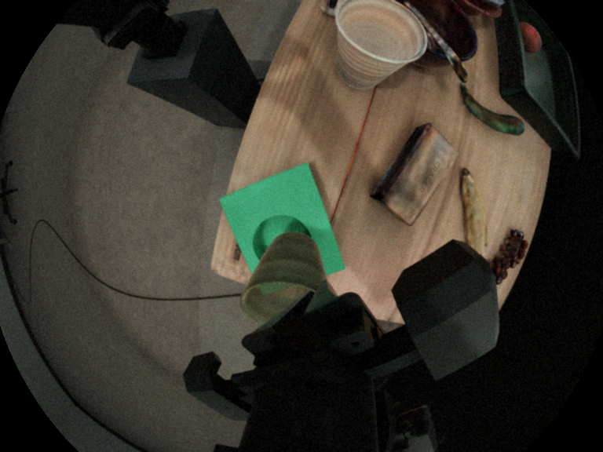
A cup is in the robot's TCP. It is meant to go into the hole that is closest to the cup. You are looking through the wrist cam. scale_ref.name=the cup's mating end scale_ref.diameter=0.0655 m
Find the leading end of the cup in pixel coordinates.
(294, 249)
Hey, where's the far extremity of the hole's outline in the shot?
(275, 270)
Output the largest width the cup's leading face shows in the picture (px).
47 px
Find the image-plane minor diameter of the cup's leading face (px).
35 px
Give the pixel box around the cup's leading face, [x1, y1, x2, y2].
[271, 230, 318, 266]
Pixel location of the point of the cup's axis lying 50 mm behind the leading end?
(289, 284)
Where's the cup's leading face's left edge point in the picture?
(271, 244)
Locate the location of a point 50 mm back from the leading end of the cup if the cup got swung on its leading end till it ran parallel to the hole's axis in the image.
(291, 268)
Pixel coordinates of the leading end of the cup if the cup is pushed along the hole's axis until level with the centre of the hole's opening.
(295, 246)
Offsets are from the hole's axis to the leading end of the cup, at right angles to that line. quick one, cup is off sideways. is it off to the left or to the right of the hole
to the right
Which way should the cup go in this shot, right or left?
It should go left.
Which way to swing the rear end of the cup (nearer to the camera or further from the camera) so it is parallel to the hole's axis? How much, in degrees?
nearer, 22°
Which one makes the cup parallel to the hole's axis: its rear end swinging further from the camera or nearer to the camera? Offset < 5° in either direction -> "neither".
nearer
